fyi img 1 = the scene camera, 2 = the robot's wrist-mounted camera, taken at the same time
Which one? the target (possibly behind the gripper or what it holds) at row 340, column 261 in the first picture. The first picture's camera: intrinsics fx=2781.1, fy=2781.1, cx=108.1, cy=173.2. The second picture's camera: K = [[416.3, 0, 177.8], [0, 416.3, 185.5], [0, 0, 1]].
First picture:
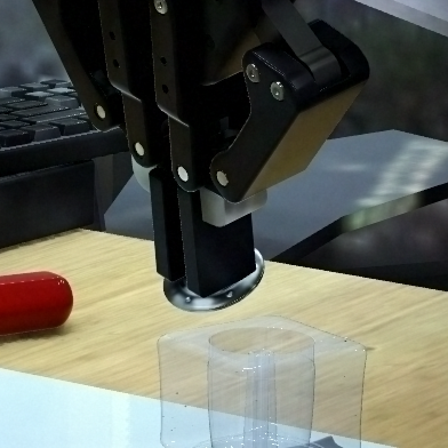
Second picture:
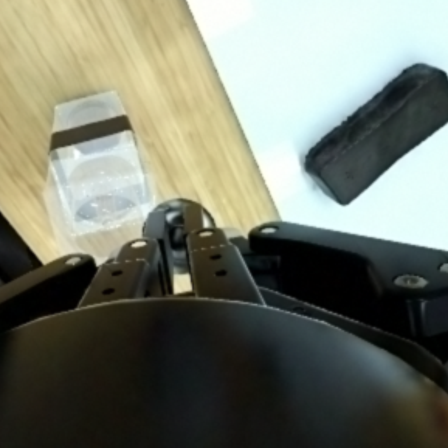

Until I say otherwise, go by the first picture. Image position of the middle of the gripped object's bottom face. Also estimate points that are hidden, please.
(214, 276)

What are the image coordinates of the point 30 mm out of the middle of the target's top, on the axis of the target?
(263, 241)

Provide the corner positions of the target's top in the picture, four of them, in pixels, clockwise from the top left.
(152, 334), (275, 312), (372, 346), (246, 370)

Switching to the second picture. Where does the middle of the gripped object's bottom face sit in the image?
(179, 236)

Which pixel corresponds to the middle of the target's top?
(108, 227)

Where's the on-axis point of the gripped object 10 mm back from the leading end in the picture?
(178, 238)

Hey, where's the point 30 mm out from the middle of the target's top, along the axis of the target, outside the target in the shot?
(115, 269)

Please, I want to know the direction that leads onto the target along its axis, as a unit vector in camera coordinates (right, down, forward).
[-0.22, -0.42, 0.88]

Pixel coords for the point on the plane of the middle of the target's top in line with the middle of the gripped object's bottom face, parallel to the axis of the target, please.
(173, 221)

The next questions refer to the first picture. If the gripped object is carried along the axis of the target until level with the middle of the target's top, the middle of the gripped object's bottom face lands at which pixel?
(213, 318)

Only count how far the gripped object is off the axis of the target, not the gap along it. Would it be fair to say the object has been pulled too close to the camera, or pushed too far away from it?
pushed

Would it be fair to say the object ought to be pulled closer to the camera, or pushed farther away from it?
pulled

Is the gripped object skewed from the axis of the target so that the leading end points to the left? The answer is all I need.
No

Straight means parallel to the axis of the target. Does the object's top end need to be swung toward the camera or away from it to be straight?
The top end needs to be swung away from the camera.
